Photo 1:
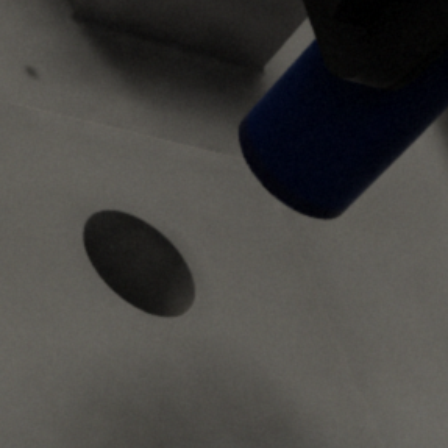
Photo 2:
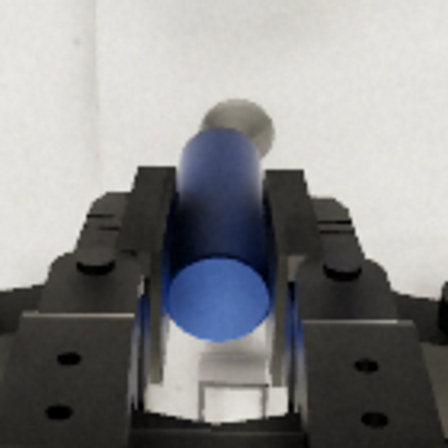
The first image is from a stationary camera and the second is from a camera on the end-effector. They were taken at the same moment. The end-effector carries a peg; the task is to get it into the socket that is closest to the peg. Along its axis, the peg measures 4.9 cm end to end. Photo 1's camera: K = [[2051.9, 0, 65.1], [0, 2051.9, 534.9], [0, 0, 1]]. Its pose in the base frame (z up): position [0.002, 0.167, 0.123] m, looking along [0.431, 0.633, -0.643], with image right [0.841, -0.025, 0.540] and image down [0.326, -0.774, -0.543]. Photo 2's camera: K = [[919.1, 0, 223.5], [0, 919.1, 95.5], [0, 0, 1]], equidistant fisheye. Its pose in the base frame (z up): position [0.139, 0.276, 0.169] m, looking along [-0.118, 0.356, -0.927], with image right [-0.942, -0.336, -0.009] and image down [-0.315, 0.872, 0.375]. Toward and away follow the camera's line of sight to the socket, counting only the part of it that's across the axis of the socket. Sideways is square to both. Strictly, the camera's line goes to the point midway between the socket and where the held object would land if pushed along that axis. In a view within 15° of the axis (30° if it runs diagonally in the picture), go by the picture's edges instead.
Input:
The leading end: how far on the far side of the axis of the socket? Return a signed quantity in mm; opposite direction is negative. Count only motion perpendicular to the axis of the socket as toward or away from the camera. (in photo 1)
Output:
-0.3

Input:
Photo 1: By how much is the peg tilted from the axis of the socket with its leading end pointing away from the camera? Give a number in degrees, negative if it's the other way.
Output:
1.0

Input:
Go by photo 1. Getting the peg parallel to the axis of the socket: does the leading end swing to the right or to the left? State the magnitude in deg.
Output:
right, 0.6 deg
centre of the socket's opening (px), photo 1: (140, 262)
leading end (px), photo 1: (291, 167)
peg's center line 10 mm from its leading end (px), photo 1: (344, 111)
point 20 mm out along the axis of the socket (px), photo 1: (235, 157)
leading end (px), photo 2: (220, 163)
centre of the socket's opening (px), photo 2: (237, 133)
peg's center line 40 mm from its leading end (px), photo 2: (218, 269)
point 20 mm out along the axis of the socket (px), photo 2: (237, 174)
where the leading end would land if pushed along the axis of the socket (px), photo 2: (221, 115)
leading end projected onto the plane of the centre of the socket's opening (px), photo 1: (173, 295)
